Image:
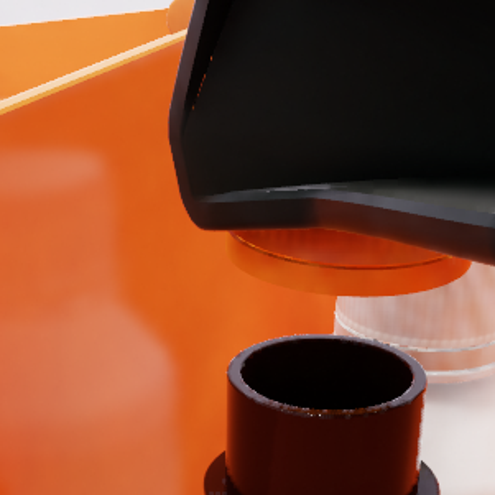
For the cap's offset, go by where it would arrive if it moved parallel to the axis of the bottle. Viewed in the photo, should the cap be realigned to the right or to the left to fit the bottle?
Left

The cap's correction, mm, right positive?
-1.8 mm

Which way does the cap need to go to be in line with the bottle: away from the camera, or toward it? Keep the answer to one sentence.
It needs to go toward the camera.

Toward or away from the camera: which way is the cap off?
Away from the camera

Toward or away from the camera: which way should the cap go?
Toward the camera
